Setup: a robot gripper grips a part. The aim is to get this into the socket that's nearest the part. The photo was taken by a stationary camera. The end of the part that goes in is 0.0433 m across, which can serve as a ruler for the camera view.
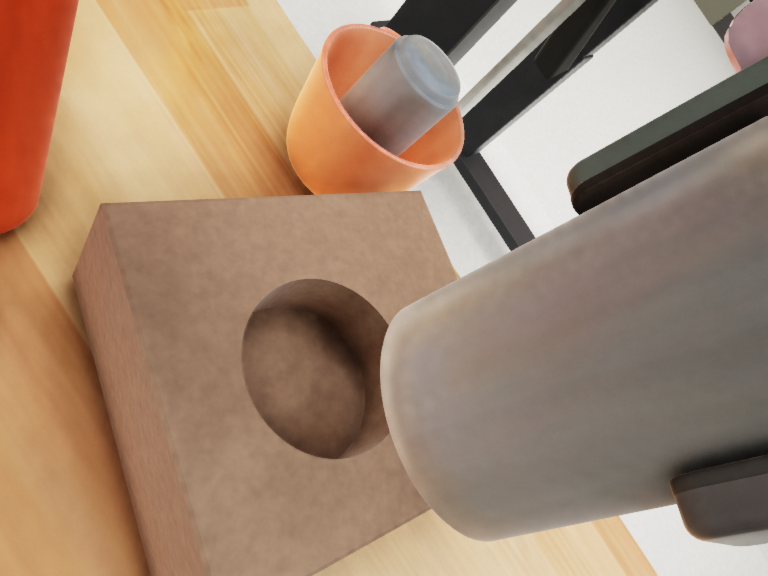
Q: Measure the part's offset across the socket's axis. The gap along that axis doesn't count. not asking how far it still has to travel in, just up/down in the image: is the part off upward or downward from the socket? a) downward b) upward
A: a
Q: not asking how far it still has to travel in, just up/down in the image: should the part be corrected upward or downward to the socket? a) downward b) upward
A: b
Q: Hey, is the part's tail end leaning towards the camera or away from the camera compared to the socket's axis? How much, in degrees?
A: Away, 15.0 degrees
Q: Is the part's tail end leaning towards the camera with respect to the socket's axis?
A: No
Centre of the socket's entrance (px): (330, 363)
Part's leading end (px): (459, 413)
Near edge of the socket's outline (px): (249, 396)
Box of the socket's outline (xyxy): [241, 279, 405, 458]
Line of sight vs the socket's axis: 34.5 degrees
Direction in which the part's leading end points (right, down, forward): [-0.74, 0.41, 0.54]
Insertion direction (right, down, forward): [-0.56, 0.39, 0.73]
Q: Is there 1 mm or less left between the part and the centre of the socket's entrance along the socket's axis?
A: No
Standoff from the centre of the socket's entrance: 38 mm
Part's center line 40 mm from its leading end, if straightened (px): (661, 342)
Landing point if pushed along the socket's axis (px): (349, 451)
